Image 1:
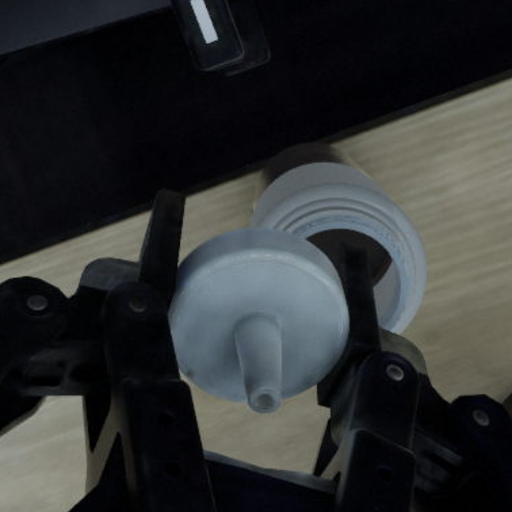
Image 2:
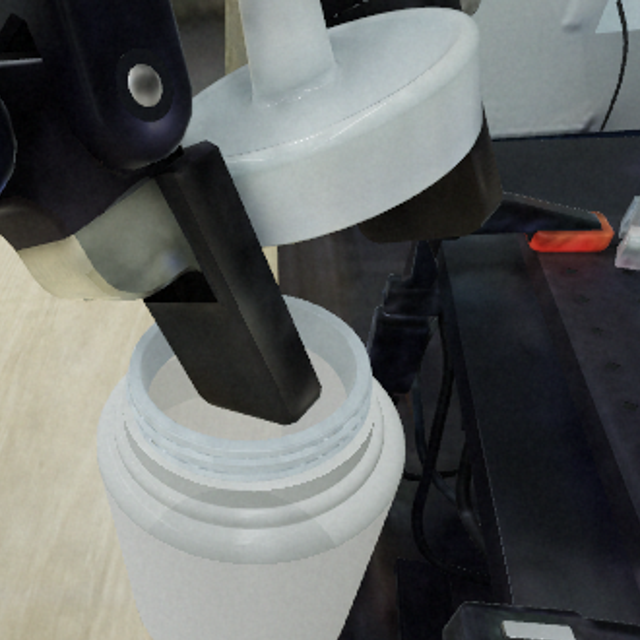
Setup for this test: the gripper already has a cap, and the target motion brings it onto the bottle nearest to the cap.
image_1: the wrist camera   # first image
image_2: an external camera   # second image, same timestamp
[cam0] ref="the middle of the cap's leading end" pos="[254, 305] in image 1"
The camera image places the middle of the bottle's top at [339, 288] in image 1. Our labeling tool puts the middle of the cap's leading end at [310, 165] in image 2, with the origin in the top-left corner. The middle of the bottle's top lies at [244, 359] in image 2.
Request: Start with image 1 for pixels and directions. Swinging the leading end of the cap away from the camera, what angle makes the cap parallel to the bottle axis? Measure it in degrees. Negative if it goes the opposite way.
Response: 16
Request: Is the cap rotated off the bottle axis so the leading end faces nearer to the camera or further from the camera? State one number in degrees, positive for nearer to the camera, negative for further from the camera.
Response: 16
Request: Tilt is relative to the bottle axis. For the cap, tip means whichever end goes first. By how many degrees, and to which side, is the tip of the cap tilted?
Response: 3° to the left
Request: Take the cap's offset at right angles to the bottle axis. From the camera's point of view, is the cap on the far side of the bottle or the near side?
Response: The near side
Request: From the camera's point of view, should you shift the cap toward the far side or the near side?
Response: The far side
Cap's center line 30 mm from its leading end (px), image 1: [263, 389]
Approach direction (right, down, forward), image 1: [0.05, -0.19, 0.98]
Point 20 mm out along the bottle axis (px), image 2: [249, 231]
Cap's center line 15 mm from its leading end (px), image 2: [286, 46]
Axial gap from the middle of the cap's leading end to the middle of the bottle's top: 19.2 mm
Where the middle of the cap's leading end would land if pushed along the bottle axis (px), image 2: [297, 283]
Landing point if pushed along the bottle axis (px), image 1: [256, 284]
